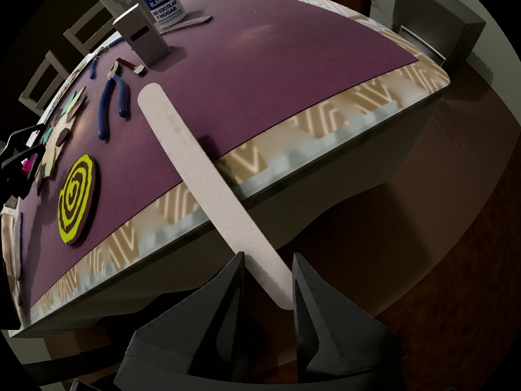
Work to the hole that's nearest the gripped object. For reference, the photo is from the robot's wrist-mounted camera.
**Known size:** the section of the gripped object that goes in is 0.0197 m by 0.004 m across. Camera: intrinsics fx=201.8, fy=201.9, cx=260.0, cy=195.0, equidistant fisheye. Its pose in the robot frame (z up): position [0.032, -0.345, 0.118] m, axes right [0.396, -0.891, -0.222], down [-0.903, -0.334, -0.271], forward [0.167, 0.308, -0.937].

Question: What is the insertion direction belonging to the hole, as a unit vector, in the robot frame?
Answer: [0.64, 0.77, 0.00]
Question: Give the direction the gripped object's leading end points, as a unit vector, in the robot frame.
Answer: [0.50, 0.79, 0.36]
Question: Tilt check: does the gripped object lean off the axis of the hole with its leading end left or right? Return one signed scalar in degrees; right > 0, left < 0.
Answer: -17.6
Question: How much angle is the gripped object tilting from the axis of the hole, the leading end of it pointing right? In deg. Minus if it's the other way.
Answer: -17.6
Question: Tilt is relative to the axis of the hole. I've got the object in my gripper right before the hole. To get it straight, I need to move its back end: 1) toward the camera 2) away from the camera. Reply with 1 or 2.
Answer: 1
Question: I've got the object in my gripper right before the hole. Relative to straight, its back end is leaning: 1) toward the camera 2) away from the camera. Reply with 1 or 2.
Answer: 2
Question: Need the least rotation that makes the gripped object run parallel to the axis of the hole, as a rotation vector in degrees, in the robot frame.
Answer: [-16, 14, -7]
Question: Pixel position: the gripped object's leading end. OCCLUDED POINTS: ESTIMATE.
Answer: (145, 88)
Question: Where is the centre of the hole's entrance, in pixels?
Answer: (139, 33)
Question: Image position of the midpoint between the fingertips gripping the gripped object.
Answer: (268, 260)
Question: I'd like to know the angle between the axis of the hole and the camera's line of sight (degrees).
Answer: 15.1 degrees
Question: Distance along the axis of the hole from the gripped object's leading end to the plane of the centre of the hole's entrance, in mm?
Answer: Hard to tell from this far: about 133 to 164 mm. A closer look would help.
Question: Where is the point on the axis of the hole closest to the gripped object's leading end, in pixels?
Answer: (138, 88)
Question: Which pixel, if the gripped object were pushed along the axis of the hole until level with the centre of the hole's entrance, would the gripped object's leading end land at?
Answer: (143, 33)
